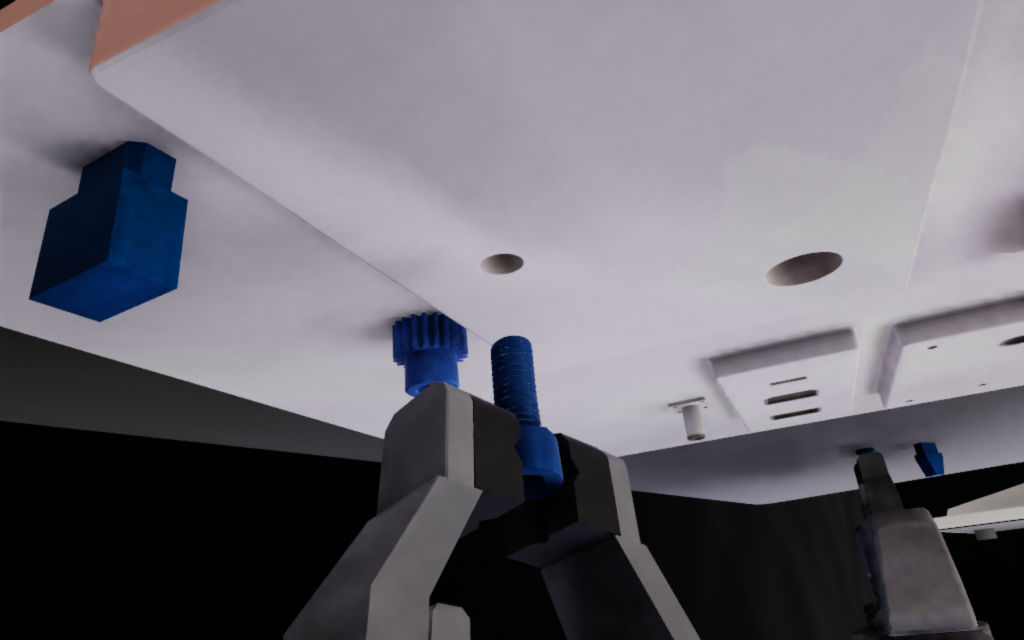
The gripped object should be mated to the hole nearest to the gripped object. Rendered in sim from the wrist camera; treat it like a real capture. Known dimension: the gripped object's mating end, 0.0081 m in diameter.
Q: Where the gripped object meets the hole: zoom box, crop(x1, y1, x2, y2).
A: crop(260, 140, 650, 530)
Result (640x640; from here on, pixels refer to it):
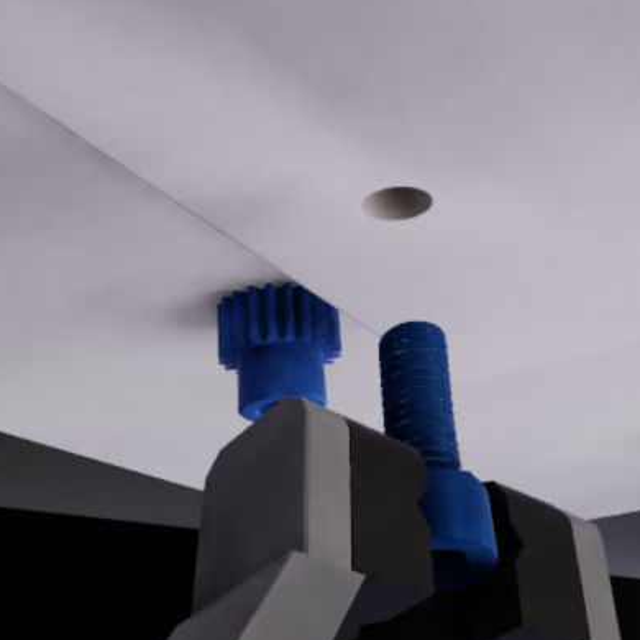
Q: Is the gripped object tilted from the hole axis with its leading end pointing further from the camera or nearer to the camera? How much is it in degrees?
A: 16° further
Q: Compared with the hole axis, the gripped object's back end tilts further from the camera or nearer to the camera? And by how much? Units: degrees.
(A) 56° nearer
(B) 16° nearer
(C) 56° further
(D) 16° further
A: B
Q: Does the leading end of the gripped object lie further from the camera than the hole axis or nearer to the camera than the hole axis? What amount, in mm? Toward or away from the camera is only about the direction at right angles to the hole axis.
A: 7 mm nearer
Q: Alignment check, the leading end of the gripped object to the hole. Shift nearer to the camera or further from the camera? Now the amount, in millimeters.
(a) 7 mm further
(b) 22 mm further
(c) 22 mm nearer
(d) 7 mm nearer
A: a
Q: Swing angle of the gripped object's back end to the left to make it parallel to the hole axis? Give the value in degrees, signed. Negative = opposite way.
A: 0
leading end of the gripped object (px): x=412, y=341
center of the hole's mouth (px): x=396, y=205
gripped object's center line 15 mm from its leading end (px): x=422, y=454
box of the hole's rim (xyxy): [361, 188, 431, 221]
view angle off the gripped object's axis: 53°
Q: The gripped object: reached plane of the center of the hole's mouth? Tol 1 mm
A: no
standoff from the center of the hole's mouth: 21 mm
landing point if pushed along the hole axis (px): x=395, y=179
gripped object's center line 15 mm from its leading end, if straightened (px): x=425, y=469
